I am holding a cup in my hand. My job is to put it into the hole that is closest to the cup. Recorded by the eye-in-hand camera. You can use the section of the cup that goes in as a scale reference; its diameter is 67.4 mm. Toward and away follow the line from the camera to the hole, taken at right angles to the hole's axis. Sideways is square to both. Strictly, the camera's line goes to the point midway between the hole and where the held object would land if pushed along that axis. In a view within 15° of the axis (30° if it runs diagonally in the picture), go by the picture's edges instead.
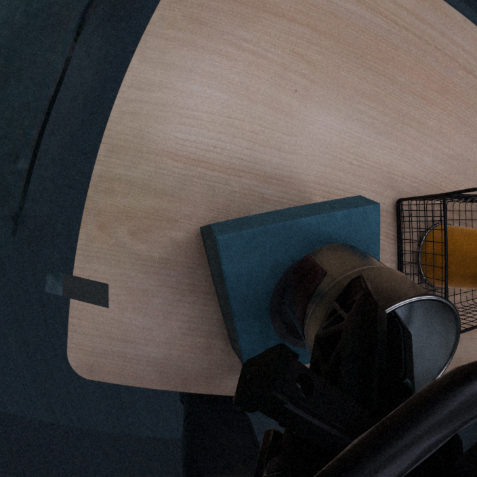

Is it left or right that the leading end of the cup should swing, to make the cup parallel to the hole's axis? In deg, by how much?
Left, 2 degrees
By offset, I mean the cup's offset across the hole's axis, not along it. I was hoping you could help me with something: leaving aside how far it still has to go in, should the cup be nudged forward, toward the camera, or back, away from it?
back
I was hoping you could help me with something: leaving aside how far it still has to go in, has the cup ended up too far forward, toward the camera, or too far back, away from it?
forward
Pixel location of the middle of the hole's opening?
(324, 301)
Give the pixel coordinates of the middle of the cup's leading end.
(331, 286)
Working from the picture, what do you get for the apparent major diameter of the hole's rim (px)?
95 px
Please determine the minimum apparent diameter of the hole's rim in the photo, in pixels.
75 px
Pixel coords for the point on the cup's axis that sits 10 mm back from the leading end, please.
(337, 293)
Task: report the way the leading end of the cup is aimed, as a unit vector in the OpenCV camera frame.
[-0.39, -0.43, 0.82]
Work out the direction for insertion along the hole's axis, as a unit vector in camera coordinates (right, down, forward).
[-0.41, -0.40, 0.82]
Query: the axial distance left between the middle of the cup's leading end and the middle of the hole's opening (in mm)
19 mm
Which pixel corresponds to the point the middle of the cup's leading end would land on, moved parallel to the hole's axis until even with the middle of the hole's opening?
(319, 275)
